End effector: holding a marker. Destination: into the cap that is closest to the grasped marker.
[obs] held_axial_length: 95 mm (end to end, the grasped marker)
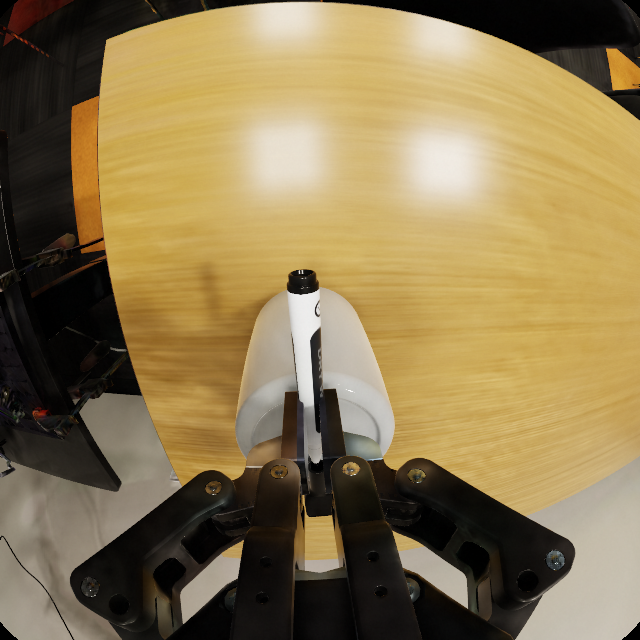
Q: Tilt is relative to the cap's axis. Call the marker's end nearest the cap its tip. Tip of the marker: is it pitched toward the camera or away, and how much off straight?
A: Away, 2°

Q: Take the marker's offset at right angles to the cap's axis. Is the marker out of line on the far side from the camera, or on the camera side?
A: On the camera side, 2 mm.

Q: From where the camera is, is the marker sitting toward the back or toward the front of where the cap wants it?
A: front

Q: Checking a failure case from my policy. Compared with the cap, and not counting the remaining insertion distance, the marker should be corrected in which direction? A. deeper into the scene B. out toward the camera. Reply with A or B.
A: A
